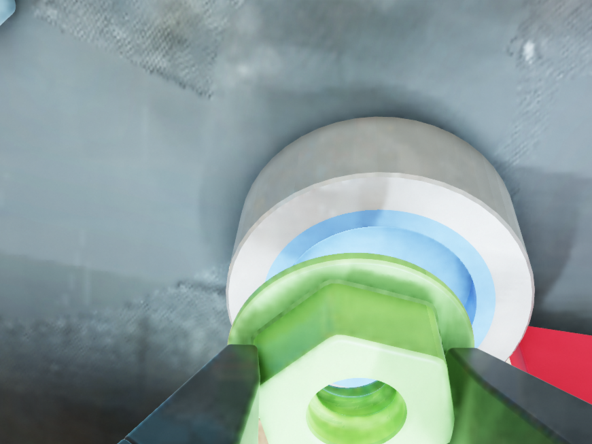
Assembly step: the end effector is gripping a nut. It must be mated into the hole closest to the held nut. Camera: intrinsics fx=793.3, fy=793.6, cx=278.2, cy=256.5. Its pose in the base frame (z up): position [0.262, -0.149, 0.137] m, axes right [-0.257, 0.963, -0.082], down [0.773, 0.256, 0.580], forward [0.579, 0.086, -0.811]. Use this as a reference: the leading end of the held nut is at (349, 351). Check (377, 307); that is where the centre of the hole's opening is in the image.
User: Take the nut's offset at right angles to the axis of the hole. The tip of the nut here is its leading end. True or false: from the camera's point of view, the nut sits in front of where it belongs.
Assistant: True
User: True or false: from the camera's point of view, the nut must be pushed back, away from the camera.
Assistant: True
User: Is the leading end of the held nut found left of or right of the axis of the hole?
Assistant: left
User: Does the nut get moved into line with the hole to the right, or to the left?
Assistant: right
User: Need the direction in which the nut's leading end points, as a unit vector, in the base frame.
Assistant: [0.04, -0.07, -1.00]
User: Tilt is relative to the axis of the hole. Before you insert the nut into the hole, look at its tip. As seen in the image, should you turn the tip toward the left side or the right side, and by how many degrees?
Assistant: The right side, 5 degrees
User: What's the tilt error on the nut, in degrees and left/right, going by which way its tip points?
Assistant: 5° left
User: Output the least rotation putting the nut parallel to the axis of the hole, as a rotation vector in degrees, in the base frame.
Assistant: [4, 2, 0]
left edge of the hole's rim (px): (280, 307)
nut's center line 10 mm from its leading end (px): (354, 401)
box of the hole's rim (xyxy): [280, 226, 476, 378]
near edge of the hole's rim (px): (377, 226)
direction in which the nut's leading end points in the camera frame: [0.00, -0.56, 0.83]
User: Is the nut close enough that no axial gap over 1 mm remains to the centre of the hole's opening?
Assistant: no
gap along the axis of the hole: 31 mm
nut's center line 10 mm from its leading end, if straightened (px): (348, 402)
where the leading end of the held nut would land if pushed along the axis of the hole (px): (351, 230)
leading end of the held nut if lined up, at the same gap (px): (380, 434)
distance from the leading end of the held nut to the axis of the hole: 18 mm
